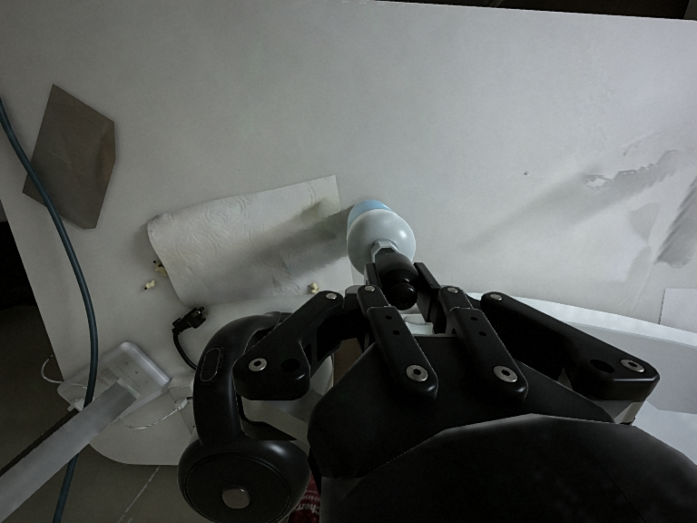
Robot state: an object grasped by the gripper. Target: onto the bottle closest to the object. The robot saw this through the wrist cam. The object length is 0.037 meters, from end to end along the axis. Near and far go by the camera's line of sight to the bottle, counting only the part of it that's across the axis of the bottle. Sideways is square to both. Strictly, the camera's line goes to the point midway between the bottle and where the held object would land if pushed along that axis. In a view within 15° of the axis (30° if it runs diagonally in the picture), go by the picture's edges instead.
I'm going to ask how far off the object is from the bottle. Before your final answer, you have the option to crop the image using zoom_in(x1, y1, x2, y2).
zoom_in(350, 230, 450, 330)
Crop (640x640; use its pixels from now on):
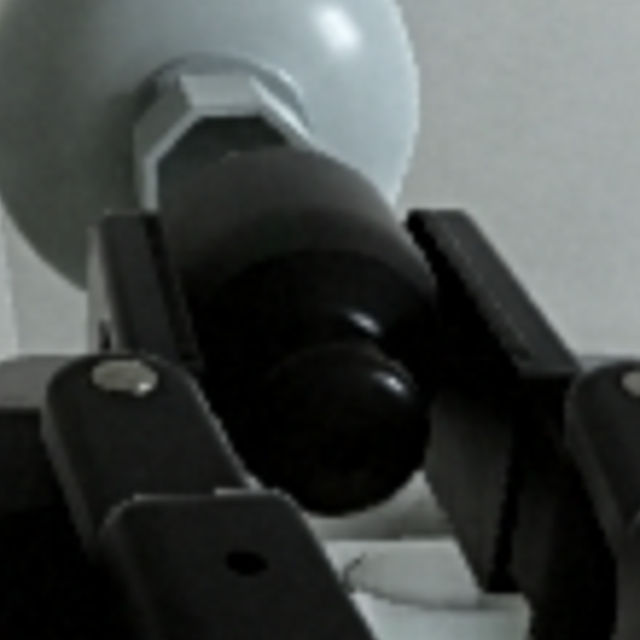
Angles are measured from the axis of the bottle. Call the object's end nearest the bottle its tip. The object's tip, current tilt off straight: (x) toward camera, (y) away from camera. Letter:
x
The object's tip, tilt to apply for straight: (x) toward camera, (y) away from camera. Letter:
y
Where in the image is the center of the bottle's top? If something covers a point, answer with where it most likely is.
(231, 187)
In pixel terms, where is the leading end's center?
(268, 267)
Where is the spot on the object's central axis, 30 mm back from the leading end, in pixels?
(327, 411)
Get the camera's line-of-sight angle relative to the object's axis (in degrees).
27 degrees
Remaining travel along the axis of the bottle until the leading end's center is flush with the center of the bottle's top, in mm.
33 mm
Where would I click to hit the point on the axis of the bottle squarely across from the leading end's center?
(273, 280)
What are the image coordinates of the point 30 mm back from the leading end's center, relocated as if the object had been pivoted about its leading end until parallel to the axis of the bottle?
(321, 383)
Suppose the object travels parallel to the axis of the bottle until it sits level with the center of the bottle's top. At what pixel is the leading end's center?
(226, 175)
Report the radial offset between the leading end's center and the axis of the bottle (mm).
2 mm
